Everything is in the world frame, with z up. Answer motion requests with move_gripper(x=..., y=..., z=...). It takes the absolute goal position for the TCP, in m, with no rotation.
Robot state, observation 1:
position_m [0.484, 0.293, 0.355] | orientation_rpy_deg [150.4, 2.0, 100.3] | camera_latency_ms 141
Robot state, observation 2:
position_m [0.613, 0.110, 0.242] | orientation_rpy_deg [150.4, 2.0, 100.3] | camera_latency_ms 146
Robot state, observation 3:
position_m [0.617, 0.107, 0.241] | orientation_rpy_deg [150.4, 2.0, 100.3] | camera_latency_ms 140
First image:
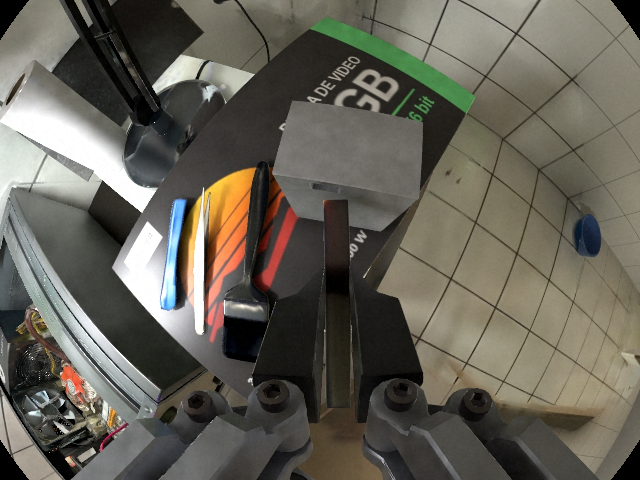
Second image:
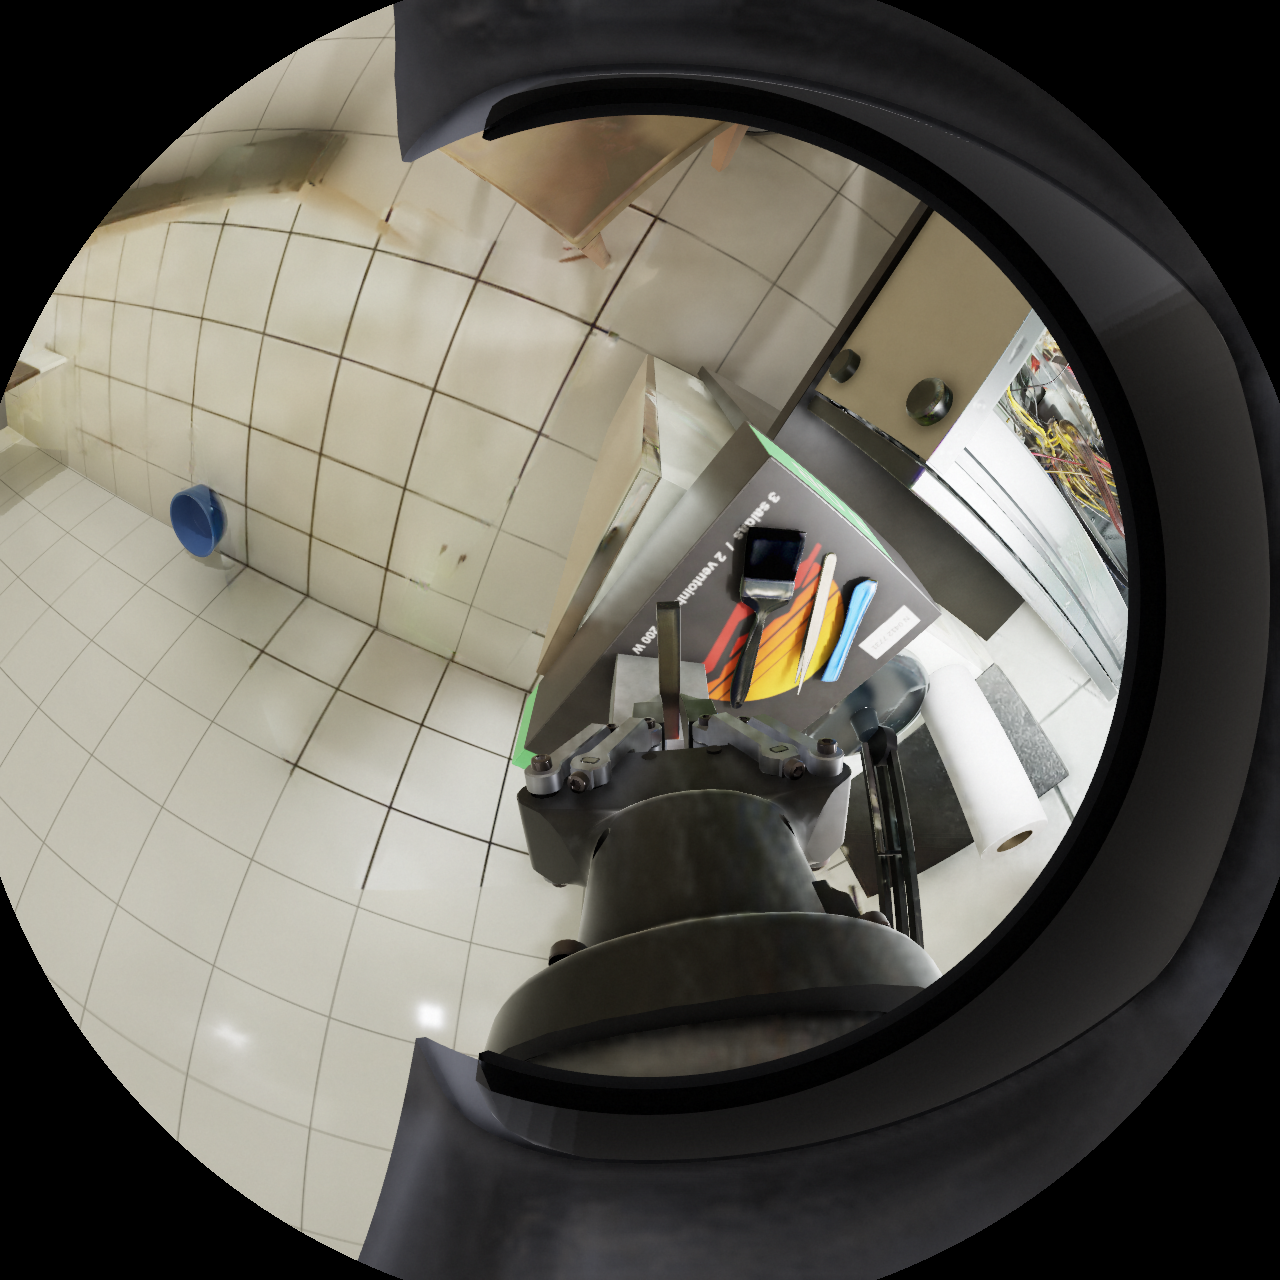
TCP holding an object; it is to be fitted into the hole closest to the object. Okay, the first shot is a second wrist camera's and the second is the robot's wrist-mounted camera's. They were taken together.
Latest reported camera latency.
140 ms

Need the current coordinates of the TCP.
[0.617, 0.107, 0.241]
